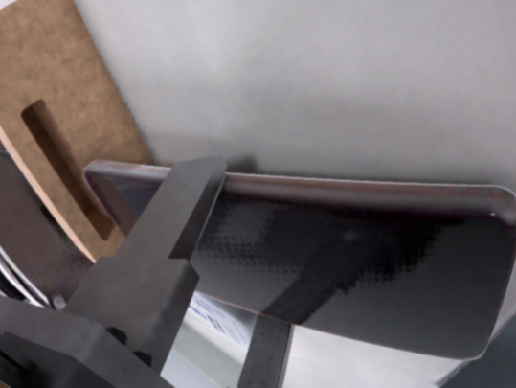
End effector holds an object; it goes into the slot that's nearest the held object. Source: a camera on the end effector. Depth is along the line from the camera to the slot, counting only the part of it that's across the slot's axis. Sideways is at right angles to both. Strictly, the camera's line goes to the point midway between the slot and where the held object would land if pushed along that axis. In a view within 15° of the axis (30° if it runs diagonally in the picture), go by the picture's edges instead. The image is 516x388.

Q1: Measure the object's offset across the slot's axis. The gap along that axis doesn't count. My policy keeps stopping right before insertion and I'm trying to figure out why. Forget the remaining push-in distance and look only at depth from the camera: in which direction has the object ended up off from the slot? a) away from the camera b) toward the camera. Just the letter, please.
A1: a
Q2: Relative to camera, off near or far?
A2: Far
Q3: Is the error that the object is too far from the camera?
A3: Yes
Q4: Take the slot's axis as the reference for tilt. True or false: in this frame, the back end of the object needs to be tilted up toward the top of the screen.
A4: False
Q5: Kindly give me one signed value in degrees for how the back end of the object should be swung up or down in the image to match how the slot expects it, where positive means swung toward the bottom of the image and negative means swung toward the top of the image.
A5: +10.1°
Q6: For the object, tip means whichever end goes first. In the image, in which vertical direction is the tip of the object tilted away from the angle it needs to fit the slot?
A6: Down
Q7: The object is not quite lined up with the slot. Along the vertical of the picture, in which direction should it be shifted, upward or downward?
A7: Upward
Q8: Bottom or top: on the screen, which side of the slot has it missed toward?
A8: bottom
